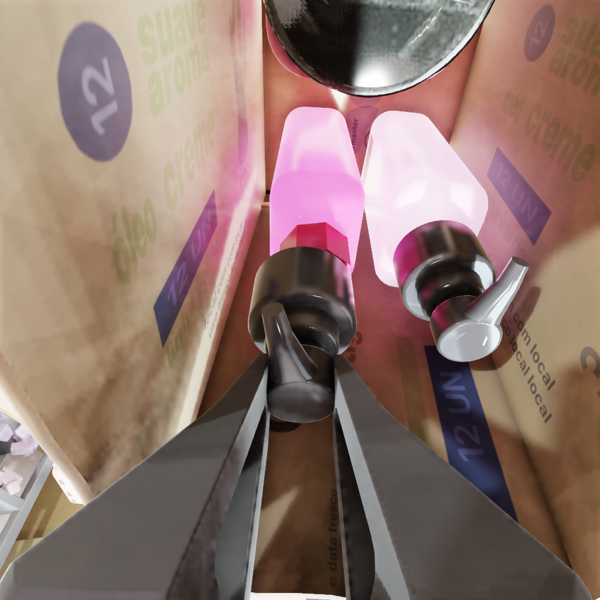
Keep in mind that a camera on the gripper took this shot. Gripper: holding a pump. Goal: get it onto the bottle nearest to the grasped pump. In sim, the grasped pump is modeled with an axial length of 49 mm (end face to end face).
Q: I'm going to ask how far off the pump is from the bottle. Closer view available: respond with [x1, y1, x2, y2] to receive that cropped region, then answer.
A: [170, 150, 480, 460]
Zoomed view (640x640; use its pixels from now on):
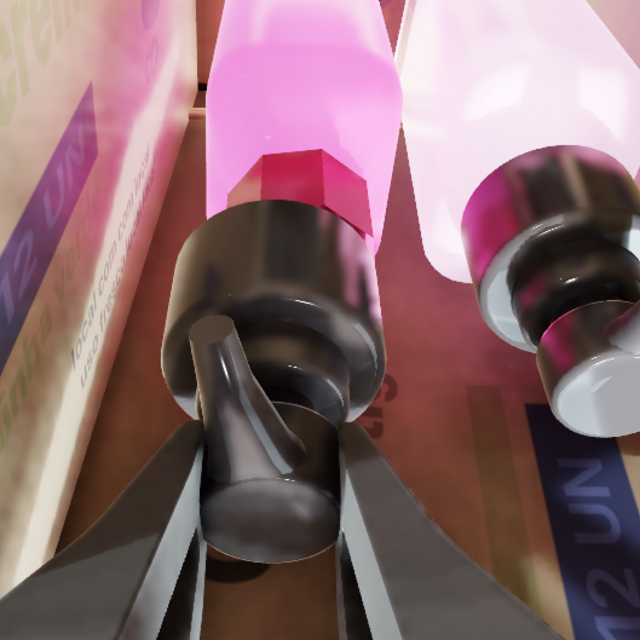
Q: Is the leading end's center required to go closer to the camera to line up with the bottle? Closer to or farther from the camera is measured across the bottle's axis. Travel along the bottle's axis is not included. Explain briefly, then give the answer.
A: Leading end at (275, 283), bottle at (299, 269)
Gap along the axis ≈ 8.6 mm
Pushed straight on, it lands at (276, 253)
Its miss has a component of 15.8 px closer to the camera
Scale that way ≈ 4.29 px/mm
Offset = 15.8 / 4.29 = 3.7 mm
=> No
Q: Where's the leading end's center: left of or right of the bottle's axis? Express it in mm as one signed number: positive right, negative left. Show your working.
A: Leading end at (275, 283), bottle at (299, 269)
Gap along the axis ≈ 8.6 mm
Pushed straight on, it lands at (276, 253)
Its miss has a component of 24.0 px left
Scale that way ≈ 5.42 px/mm
Offset = 24.0 / 5.42 = 4.4 mm
=> -4.4
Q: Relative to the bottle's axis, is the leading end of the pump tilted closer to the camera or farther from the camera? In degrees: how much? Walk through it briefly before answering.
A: If it were straight, the pump would be seen about 39° from end-on
It's seen about 40° from end-on
Its back end leans 40 - 39 = 1° farther from the camera, so its leading end points closer to the camera
=> 1° closer
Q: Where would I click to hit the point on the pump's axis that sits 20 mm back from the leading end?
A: (273, 364)
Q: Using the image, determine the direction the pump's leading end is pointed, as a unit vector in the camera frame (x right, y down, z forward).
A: [0.02, -0.66, 0.75]
